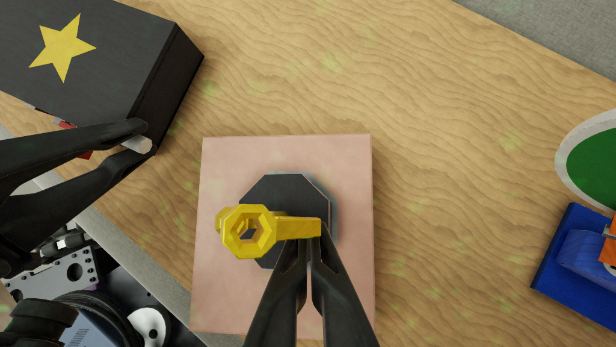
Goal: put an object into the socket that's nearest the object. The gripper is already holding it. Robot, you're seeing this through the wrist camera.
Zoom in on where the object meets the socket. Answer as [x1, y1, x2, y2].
[170, 80, 410, 320]
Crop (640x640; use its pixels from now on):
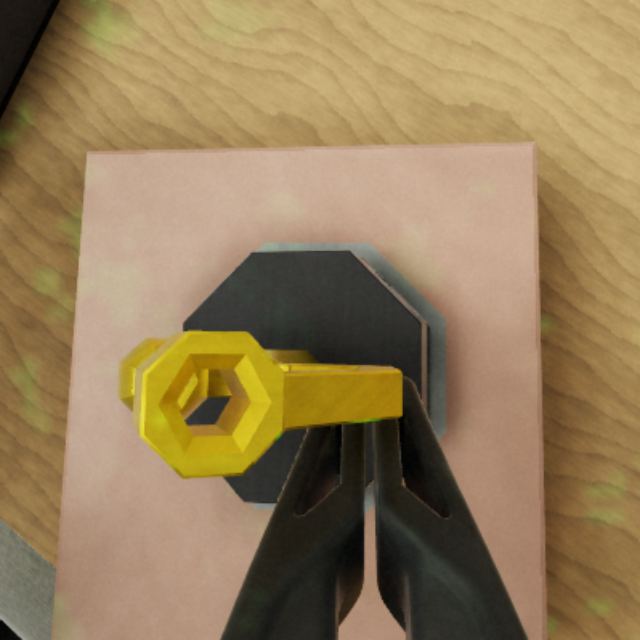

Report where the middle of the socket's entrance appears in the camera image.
(313, 373)

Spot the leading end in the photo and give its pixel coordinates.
(311, 373)

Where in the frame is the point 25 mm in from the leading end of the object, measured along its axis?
(270, 377)

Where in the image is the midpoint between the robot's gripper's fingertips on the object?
(377, 380)

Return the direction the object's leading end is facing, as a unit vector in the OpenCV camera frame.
[0.19, 0.14, 0.97]

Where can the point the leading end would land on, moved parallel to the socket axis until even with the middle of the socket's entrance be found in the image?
(314, 373)

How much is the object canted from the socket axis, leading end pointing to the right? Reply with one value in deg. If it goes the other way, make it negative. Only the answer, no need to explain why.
4

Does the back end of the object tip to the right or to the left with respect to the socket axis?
Left

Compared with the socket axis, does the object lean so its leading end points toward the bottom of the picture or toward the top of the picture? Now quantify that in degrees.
0°

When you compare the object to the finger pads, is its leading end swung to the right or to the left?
Right

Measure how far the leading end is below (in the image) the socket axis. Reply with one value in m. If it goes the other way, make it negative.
0.000
